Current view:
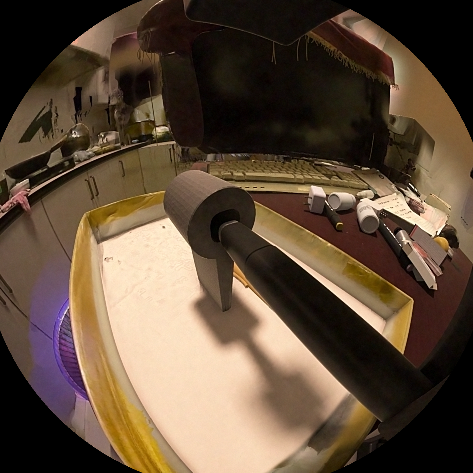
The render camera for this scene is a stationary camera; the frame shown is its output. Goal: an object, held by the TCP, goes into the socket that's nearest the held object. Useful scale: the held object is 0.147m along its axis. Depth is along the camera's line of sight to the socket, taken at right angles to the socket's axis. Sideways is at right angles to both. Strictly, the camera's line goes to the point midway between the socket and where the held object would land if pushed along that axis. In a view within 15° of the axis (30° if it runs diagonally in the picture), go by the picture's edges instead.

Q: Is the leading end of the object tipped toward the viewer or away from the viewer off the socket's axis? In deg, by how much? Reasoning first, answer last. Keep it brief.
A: If it were straight, the object would be seen about 46° from end-on
It's seen about 41° from end-on
Its back end leans 46 - 41 = 5° toward the viewer, so its leading end points away from the viewer
Answer: 5 degrees away
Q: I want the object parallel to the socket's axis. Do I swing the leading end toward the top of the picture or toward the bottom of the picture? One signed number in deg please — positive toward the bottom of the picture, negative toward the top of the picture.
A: 3
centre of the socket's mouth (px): [225, 225]
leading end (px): [228, 231]
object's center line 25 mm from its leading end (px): [260, 261]
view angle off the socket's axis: 44 degrees
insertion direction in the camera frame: [-0.59, -0.47, 0.65]
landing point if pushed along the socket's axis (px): [225, 228]
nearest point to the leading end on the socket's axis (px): [228, 228]
